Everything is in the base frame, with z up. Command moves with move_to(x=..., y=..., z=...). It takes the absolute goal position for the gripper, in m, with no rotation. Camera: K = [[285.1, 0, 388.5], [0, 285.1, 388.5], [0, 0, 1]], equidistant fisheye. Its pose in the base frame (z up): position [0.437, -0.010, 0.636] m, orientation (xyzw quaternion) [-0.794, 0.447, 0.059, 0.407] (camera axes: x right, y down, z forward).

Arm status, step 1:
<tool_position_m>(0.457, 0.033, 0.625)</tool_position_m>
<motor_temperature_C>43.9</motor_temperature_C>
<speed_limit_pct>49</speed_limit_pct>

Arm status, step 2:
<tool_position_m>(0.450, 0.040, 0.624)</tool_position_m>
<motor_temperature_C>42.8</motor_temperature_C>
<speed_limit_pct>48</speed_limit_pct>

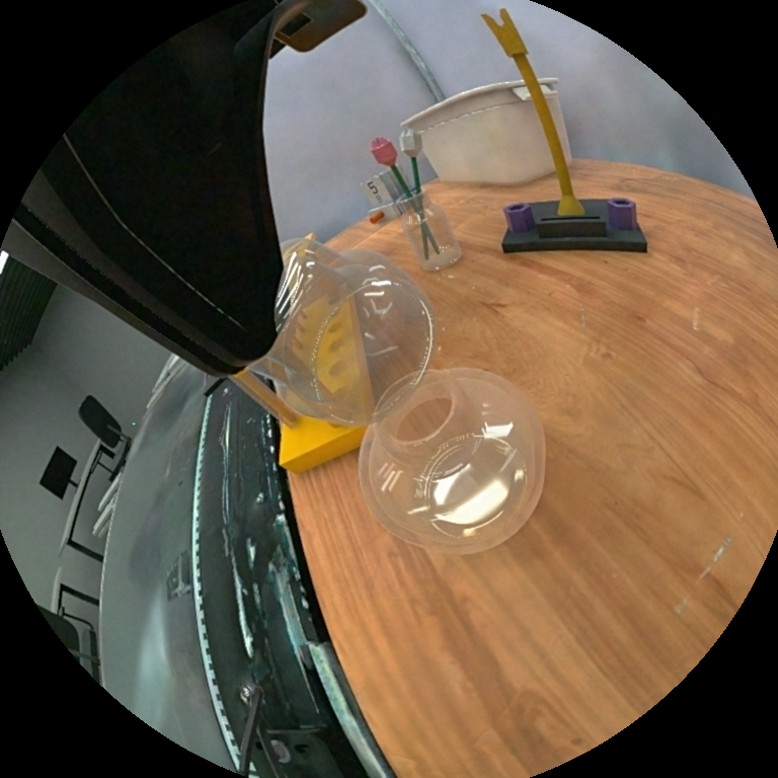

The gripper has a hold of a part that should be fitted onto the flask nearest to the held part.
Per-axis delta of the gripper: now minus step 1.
(-0.007, 0.007, -0.001)
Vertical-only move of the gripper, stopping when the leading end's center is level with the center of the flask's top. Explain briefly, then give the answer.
Now at (0.450, 0.040, 0.624)
Move by (0.000, 0.000, -0.026)
x: 0.450 + 0.000 = 0.450
y: 0.040 + 0.000 = 0.040
z: 0.624 - 0.026 = 0.598
Answer: move_to(x=0.450, y=0.040, z=0.598)
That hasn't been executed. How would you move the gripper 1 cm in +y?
move_to(x=0.450, y=0.050, z=0.624)
